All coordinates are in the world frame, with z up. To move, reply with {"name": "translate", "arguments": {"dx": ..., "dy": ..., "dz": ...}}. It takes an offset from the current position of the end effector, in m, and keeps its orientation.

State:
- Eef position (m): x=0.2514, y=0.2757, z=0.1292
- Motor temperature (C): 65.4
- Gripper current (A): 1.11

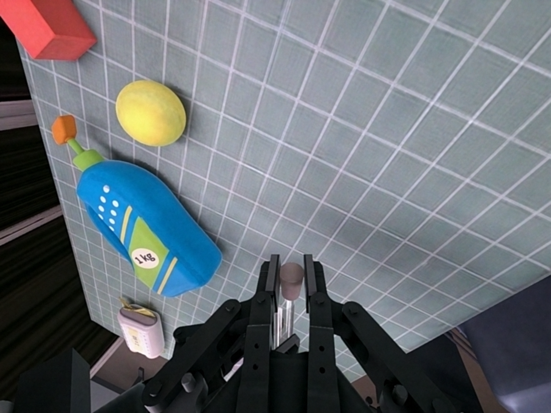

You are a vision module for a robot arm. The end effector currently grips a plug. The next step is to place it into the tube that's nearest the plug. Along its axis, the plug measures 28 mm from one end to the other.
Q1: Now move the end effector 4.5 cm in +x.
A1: {"name": "translate", "arguments": {"dx": 0.0450, "dy": 0.0000, "dz": 0.0000}}
